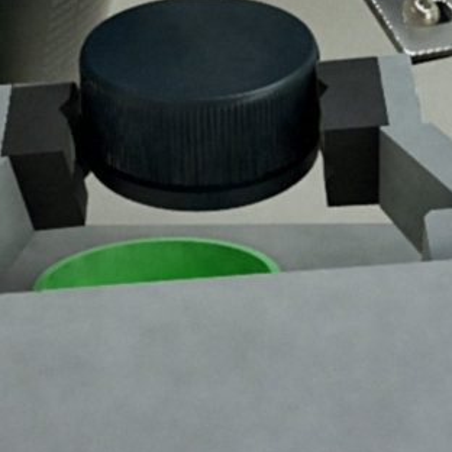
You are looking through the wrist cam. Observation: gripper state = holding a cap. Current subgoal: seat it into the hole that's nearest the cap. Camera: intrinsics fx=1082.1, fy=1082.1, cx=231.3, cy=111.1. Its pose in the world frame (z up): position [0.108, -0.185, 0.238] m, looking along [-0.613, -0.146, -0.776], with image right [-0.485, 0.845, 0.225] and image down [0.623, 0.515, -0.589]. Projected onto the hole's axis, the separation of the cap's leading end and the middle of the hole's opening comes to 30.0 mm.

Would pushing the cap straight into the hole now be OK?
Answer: No. Swing the cap's rear end 17 deg away from the camera, pivoting on its leading end. Shift the cap 9.1 mm left and 16.3 mm away from the camera. Then guide it straight in.
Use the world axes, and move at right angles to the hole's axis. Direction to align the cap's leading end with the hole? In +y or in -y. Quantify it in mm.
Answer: -y, 12.4 mm
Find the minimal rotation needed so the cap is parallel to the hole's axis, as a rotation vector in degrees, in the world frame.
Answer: [9, -14, -4]
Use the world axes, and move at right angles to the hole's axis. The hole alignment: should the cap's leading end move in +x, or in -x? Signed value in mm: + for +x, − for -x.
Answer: -6.5
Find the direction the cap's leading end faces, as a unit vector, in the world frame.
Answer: [0.22, 0.39, -0.90]
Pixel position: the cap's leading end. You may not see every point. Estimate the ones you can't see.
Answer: (202, 144)
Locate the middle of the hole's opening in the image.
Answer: (158, 279)
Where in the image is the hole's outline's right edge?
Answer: (271, 273)
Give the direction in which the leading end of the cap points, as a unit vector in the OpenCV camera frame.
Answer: [0.02, 0.86, 0.50]
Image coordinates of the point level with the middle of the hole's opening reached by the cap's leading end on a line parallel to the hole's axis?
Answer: (210, 311)
